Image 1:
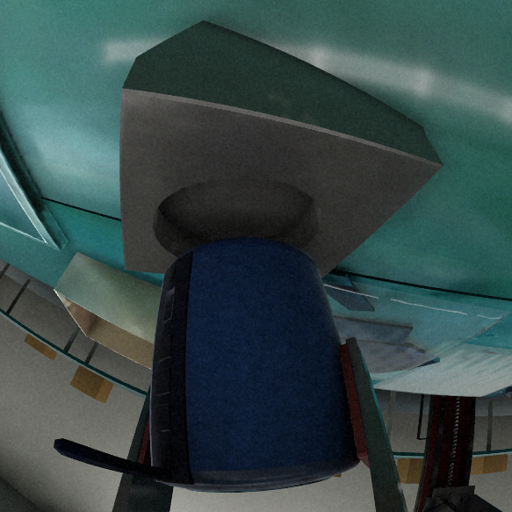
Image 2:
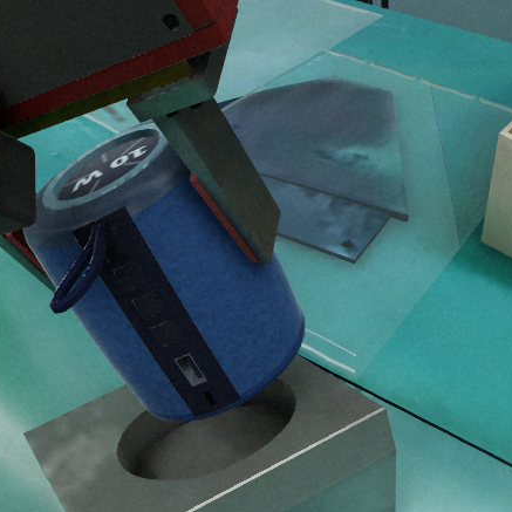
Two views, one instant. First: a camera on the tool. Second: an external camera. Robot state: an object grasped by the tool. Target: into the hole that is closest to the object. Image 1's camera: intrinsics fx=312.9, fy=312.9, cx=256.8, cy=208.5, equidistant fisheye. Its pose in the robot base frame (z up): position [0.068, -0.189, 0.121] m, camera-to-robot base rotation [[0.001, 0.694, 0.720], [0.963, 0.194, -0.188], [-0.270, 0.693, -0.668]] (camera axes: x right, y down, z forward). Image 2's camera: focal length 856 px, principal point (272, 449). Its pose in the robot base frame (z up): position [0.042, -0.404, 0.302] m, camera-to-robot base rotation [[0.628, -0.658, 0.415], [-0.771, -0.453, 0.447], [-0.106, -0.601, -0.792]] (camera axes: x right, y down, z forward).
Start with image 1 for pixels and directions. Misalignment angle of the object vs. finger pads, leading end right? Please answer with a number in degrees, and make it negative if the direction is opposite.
0
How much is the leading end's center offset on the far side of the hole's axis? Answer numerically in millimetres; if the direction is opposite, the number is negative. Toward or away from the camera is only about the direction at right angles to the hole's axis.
19
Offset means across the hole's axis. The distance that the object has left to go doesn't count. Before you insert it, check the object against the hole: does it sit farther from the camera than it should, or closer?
Farther
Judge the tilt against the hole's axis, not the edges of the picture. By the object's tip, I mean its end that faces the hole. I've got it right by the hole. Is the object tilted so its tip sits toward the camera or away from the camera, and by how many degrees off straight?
Tip away from the camera, 12°
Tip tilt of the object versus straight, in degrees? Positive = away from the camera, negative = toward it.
+12°
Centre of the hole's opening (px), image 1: (237, 232)
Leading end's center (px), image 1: (241, 287)
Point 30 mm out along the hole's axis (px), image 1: (241, 295)
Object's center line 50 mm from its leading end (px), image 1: (250, 390)
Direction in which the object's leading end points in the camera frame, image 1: [-0.09, -0.67, 0.74]
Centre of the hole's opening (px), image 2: (205, 423)
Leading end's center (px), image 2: (222, 358)
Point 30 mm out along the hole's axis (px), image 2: (181, 359)
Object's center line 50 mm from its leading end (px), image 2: (161, 257)
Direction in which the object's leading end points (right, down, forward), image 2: [0.41, 0.68, 0.60]
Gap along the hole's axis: 20 mm
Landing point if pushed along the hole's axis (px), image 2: (237, 399)
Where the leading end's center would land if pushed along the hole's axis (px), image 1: (239, 251)
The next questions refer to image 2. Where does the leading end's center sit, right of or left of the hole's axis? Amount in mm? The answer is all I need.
Right, 15 mm
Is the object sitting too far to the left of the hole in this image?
No
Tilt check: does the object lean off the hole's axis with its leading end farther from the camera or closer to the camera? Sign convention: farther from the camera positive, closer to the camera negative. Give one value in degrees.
6
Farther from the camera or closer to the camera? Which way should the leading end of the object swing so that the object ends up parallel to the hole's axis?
Closer
